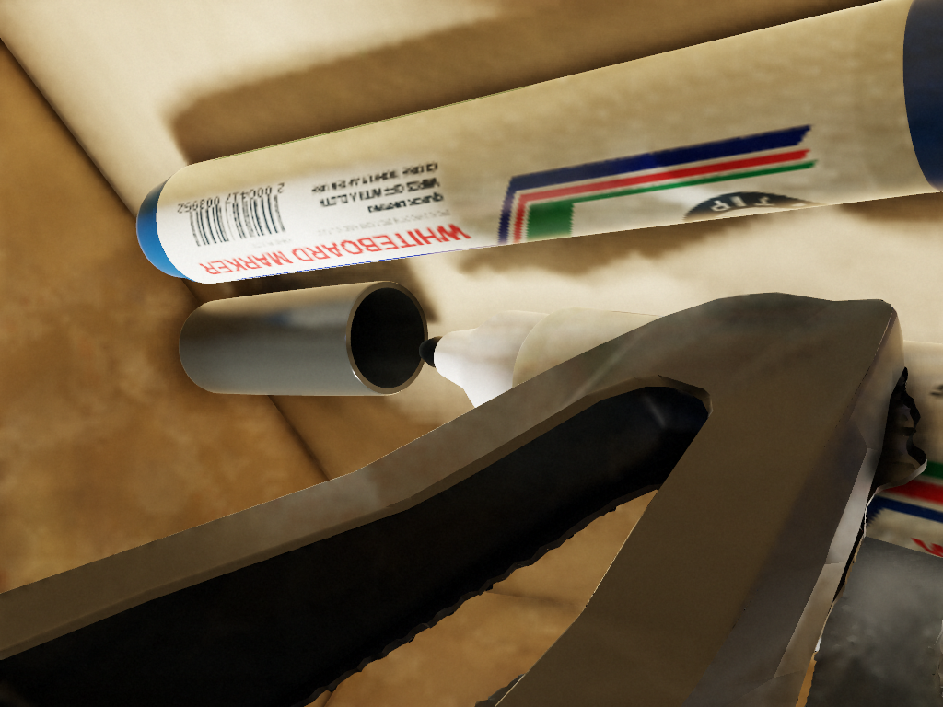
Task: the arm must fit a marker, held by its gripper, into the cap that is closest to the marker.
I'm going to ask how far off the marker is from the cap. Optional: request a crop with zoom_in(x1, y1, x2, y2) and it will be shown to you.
zoom_in(260, 50, 670, 460)
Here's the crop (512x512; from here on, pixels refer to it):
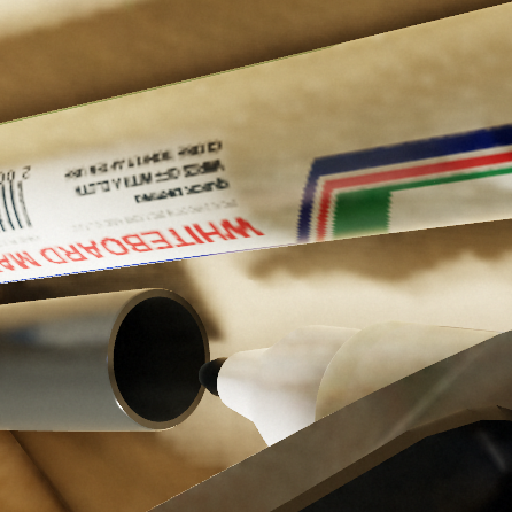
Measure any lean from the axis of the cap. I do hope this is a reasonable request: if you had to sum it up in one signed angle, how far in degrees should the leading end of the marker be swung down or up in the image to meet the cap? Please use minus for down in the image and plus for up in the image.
-7.2°
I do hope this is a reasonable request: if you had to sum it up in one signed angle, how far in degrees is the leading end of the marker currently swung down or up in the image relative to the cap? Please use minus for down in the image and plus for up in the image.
+7.2°
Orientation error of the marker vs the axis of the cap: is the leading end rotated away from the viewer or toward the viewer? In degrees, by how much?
13.0° away
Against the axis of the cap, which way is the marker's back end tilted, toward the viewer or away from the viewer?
Toward
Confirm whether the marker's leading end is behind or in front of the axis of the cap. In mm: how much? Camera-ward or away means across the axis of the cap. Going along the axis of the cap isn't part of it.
0.1 mm in front
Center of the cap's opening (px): [160, 358]
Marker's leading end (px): [205, 373]
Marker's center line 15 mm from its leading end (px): [294, 390]
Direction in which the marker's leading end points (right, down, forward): [-0.59, -0.11, 0.80]
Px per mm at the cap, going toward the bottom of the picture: 9.4
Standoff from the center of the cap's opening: 6.6 mm
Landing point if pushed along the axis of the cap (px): [160, 375]
